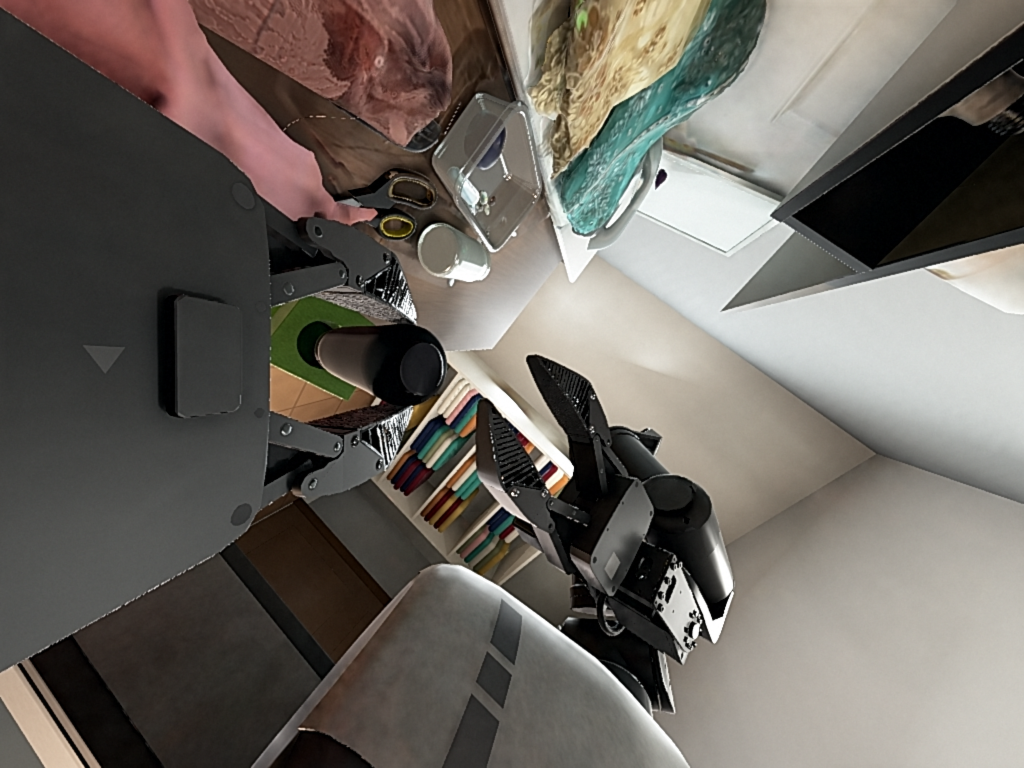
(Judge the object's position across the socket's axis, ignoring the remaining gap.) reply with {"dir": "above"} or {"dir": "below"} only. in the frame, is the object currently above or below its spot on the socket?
{"dir": "below"}
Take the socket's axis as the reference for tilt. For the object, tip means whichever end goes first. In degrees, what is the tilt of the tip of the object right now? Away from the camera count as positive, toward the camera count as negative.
+1.6°
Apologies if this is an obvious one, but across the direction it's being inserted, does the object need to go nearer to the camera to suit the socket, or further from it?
nearer
